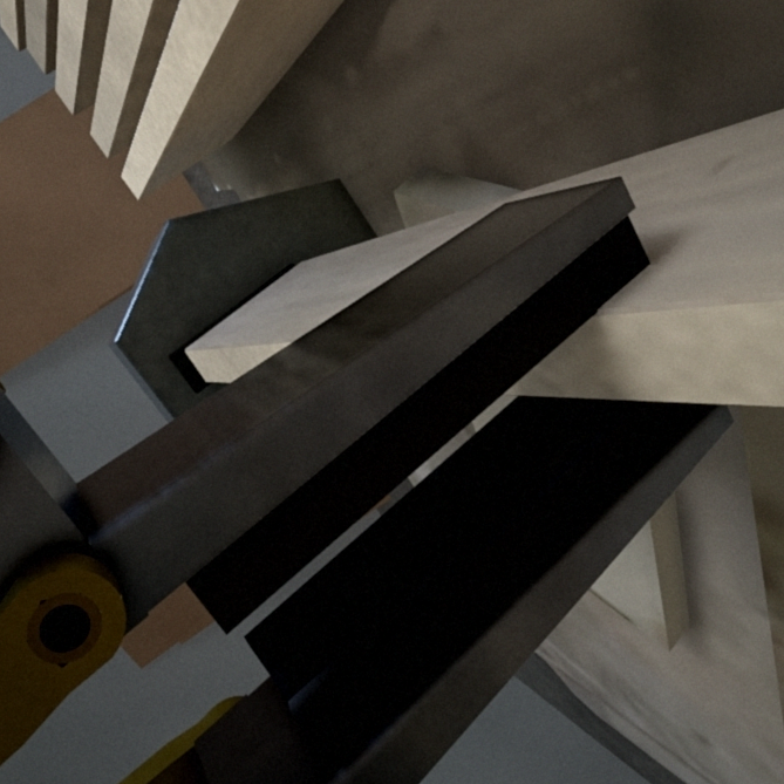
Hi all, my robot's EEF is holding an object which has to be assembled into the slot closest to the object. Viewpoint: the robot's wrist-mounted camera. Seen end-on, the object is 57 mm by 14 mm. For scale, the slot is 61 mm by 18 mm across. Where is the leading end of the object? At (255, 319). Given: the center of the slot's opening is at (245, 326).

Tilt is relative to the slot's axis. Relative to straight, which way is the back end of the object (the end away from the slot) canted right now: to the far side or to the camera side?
Far side
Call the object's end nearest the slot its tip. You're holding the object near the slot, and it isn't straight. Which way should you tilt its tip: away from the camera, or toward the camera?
away
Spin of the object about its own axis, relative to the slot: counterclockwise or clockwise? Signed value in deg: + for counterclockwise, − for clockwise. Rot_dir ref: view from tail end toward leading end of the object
-1
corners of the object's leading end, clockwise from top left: (183, 350), (301, 261), (321, 292), (206, 382)
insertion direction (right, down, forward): [-0.30, 0.01, 0.95]
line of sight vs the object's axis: 25 degrees
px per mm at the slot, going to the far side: 2.5
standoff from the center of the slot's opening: 14.4 mm
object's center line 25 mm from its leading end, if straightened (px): (276, 315)
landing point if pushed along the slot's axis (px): (245, 322)
